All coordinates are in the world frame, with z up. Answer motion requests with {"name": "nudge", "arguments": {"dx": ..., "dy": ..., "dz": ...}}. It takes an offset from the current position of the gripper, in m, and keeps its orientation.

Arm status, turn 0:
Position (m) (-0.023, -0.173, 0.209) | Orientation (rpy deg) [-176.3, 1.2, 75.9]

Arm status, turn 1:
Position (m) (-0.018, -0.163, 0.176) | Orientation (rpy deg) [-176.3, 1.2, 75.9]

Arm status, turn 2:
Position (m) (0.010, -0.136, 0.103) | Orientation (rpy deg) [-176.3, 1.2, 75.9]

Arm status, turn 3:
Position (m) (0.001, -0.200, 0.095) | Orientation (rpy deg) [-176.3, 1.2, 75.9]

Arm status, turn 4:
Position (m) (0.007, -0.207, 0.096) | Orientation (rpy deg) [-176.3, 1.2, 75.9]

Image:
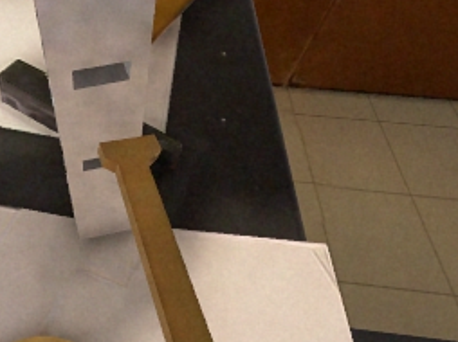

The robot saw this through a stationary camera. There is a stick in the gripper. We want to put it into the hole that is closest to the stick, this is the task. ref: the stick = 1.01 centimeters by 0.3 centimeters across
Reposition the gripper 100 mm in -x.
{"name": "nudge", "arguments": {"dx": -0.100, "dy": 0.000, "dz": 0.000}}
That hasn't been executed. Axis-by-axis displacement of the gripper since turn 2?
(-0.003, -0.071, -0.007)
